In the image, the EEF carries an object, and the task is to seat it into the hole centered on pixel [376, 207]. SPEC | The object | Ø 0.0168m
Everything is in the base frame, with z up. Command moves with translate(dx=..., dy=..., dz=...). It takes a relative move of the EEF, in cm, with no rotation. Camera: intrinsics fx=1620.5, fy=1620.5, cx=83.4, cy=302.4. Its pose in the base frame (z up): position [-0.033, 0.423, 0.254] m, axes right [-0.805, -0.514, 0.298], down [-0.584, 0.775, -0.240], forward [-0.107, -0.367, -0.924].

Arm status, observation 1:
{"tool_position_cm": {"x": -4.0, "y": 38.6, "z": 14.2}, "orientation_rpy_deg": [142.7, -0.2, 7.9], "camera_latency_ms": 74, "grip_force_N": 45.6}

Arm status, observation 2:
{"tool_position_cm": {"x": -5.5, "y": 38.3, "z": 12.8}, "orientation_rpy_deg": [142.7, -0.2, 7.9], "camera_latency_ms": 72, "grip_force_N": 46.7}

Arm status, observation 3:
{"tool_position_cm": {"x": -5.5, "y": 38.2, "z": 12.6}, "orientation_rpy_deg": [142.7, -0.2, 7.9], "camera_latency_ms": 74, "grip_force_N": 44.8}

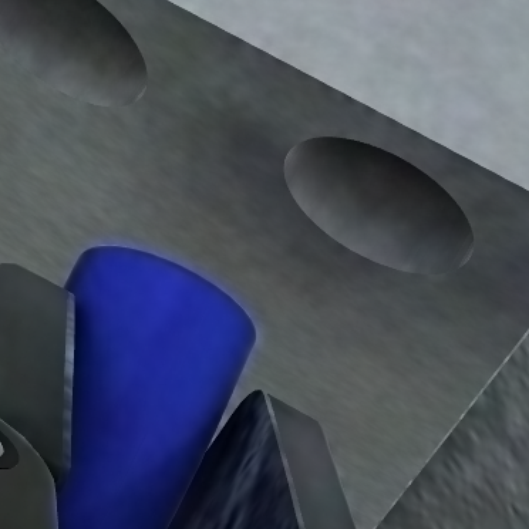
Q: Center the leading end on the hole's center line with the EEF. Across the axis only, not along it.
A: translate(dx=-1.0, dy=0.0, dz=0.5)
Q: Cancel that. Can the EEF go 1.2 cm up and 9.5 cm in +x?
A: translate(dx=9.5, dy=0.0, dz=1.2)
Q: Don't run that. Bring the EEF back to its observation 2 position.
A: translate(dx=0.0, dy=0.1, dz=0.2)
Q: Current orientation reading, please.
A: [142.7, -0.2, 7.9]
